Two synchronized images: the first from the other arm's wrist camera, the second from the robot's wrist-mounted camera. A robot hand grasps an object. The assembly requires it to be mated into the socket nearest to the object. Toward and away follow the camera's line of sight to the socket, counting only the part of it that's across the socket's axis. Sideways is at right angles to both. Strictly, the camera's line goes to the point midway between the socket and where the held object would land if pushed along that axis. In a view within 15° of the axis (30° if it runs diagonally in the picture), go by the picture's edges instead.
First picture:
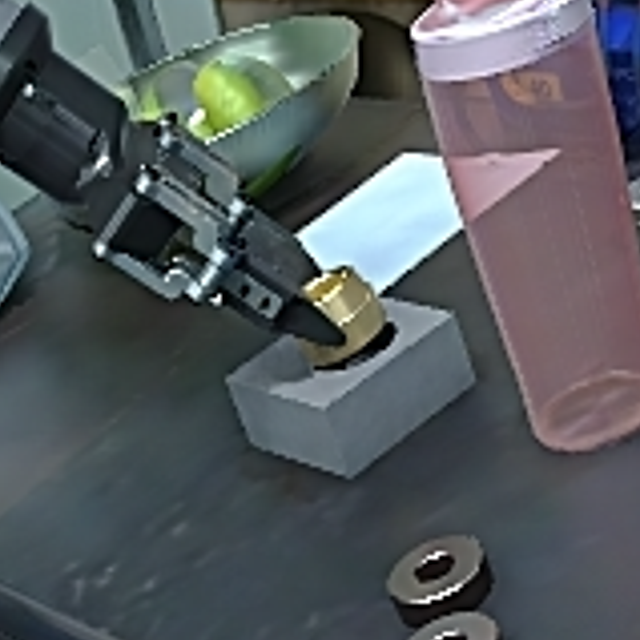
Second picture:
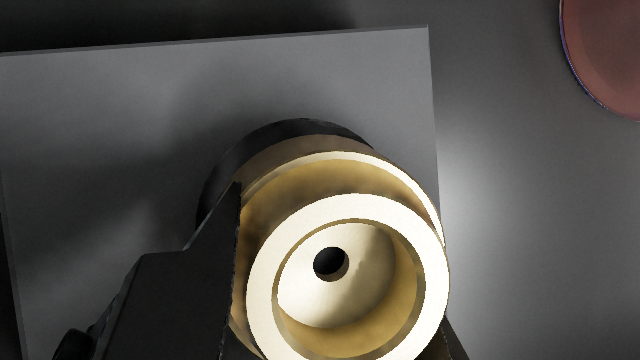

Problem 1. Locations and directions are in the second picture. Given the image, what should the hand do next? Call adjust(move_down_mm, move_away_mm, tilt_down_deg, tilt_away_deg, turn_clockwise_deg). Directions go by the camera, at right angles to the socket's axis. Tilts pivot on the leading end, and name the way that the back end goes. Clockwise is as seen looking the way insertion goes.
adjust(-1.1, -1.9, -9, 1, 0)
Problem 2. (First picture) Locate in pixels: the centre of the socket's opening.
(354, 346)
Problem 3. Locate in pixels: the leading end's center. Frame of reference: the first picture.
(348, 338)
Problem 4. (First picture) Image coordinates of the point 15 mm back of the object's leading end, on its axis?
(332, 310)
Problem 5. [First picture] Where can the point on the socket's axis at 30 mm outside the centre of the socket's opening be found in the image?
(333, 286)
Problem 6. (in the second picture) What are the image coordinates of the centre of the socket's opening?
(302, 225)
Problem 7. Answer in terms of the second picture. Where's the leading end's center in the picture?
(315, 239)
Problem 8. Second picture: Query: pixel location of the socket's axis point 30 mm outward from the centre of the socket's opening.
(357, 256)
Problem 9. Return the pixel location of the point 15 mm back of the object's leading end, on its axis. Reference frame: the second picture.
(333, 267)
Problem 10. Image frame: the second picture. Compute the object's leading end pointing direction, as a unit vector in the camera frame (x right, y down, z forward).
[-0.20, -0.23, 0.95]
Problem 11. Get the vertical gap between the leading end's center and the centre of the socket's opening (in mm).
5 mm
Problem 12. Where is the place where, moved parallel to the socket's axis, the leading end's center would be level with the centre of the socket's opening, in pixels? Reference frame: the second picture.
(307, 234)
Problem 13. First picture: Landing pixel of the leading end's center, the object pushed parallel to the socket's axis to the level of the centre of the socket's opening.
(351, 348)
